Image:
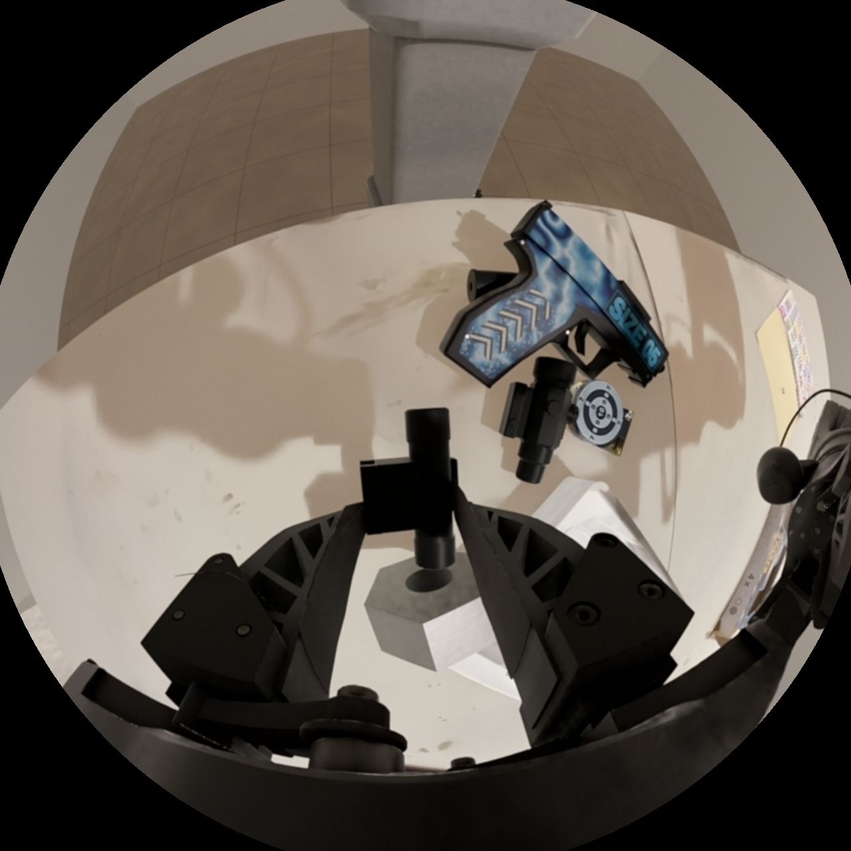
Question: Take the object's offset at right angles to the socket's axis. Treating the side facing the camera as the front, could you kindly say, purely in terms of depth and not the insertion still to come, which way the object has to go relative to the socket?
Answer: Toward the back

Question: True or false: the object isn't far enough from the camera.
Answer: True

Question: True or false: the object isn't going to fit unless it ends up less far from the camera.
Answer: False

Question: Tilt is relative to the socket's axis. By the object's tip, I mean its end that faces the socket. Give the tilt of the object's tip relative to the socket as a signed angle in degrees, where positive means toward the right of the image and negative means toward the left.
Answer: -7.9°

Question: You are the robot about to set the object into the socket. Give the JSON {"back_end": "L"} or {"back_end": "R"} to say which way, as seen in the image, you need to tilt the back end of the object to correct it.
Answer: {"back_end": "L"}

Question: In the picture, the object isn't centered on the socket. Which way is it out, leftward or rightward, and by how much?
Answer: Rightward, 4.5 mm
